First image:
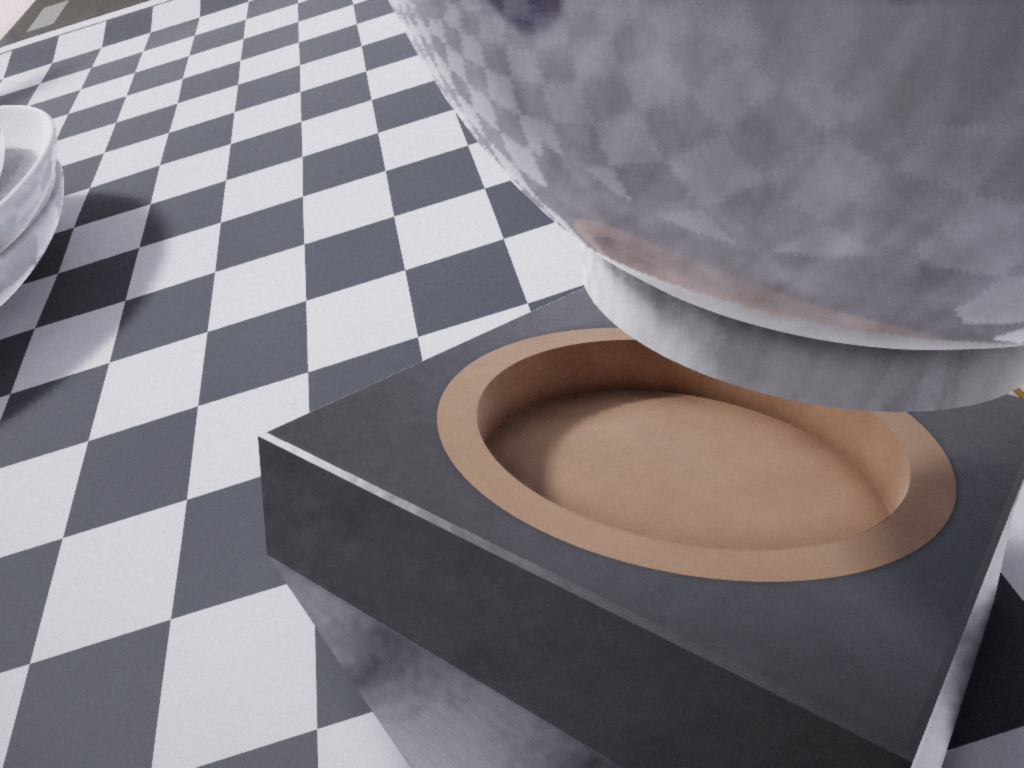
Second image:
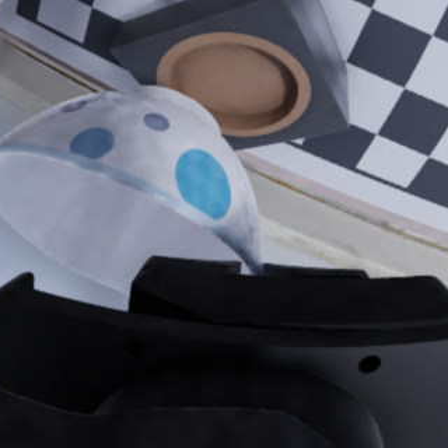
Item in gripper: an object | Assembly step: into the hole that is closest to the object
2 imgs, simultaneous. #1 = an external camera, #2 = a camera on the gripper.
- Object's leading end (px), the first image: (800, 289)
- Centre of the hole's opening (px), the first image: (686, 422)
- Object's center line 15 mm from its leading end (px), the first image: (833, 164)
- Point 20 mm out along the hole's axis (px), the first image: (705, 305)
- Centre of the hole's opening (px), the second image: (232, 90)
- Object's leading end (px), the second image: (166, 125)
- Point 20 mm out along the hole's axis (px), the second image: (226, 121)
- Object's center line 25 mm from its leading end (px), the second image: (146, 167)
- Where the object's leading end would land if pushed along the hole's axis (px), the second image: (181, 74)
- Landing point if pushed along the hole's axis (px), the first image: (751, 520)

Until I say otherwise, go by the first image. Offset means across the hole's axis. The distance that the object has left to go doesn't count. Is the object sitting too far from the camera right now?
No

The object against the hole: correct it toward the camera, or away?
away

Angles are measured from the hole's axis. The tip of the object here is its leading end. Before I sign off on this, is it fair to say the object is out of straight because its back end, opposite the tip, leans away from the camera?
No

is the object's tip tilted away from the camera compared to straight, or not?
yes

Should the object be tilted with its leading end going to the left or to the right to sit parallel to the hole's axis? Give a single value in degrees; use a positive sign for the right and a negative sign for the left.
2

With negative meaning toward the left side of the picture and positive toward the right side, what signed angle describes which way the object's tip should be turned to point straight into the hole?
+2°

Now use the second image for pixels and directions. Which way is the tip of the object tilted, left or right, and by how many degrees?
Right, 7 degrees

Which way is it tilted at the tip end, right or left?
right
